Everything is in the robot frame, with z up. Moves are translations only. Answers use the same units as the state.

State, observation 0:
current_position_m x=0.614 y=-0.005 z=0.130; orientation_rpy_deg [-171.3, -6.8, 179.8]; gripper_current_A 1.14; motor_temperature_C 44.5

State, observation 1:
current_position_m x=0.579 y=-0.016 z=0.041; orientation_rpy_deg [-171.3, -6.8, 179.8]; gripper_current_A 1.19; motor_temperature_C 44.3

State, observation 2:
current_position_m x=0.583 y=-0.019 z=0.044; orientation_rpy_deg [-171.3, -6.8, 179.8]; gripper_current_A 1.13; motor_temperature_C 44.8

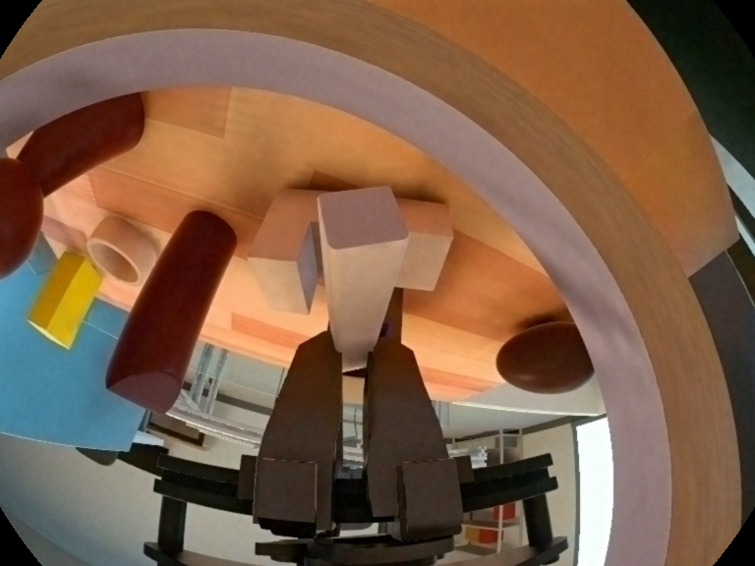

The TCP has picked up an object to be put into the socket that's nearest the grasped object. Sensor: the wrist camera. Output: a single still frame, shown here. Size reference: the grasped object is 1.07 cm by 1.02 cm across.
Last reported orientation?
[-171.3, -6.8, 179.8]
